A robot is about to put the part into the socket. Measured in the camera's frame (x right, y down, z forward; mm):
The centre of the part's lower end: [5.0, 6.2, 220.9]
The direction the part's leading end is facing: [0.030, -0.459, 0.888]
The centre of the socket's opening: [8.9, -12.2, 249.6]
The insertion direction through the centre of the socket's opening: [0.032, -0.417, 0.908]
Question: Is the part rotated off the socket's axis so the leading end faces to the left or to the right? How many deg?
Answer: 0 degrees
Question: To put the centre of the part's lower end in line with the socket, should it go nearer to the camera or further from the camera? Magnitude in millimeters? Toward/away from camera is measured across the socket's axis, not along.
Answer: 5 mm nearer
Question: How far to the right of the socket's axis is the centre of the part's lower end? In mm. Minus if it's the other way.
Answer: -3
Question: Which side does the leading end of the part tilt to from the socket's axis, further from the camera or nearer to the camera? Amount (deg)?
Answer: 3 degrees nearer
